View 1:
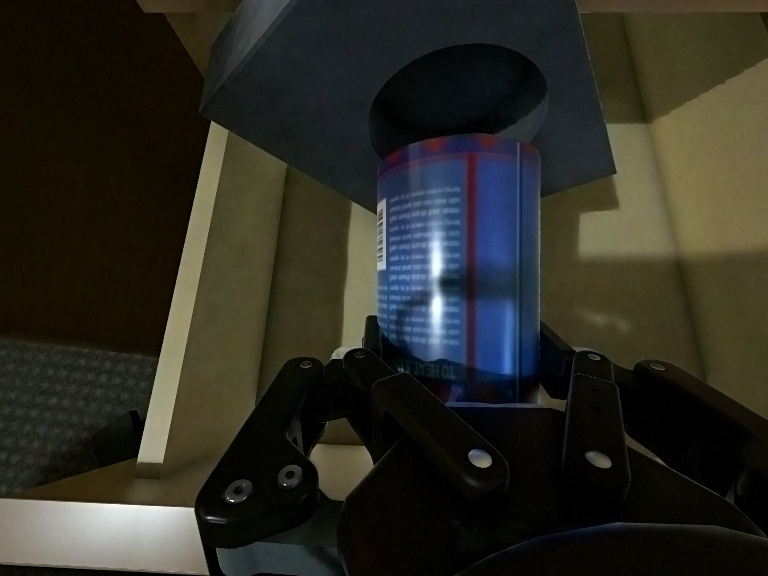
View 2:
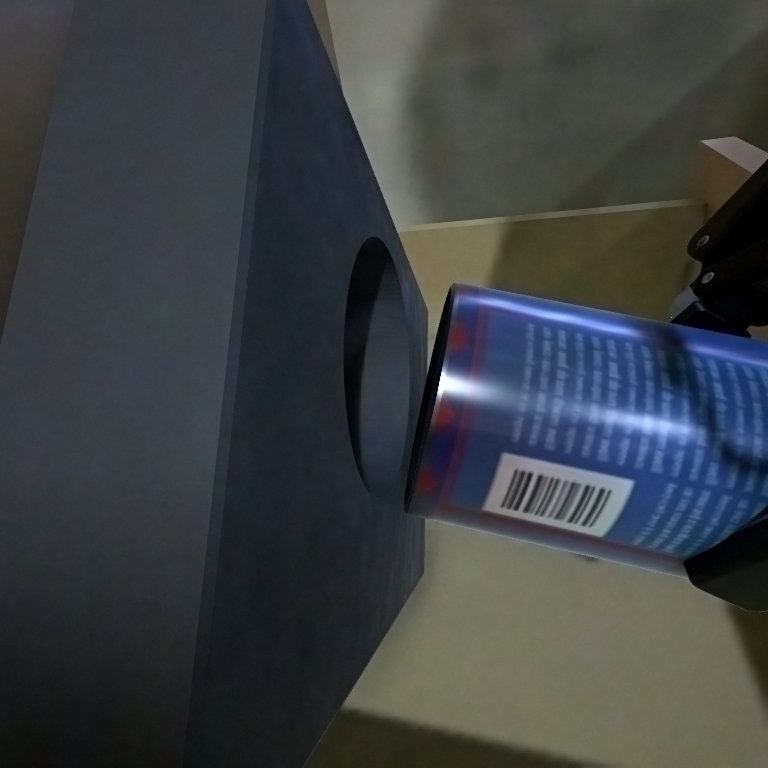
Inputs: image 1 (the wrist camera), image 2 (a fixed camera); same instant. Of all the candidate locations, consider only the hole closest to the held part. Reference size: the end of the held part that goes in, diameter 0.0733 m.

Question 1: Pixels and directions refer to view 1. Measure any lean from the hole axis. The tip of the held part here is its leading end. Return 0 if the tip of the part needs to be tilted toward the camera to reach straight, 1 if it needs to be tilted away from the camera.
1
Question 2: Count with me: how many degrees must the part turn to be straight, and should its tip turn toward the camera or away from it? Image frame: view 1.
16 degrees, away from the camera.
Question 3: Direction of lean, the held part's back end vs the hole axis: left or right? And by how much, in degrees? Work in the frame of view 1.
Left, 4 deg
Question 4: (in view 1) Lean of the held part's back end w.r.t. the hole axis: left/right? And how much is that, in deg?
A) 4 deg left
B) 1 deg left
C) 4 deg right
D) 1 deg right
A
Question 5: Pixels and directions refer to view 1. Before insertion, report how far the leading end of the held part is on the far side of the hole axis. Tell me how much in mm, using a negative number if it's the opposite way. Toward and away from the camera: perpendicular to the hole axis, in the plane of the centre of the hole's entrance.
13.7
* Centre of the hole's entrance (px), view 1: x=453, y=129
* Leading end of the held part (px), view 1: x=454, y=168
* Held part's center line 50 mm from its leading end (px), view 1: x=454, y=274
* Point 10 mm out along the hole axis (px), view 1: x=454, y=148
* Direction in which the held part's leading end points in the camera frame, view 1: [0.00, -1.00, 0.00]
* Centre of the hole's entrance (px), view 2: x=386, y=369
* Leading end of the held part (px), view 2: x=426, y=396
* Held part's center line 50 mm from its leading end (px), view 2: x=583, y=429
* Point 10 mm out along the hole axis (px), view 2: x=418, y=368
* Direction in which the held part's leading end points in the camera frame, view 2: [-0.98, -0.21, 0.07]
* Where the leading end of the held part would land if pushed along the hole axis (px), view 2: x=394, y=396
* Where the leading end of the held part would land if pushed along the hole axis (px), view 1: x=453, y=149
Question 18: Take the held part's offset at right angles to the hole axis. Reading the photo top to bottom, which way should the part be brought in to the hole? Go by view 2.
Toward the top
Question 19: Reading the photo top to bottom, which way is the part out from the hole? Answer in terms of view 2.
Toward the bottom
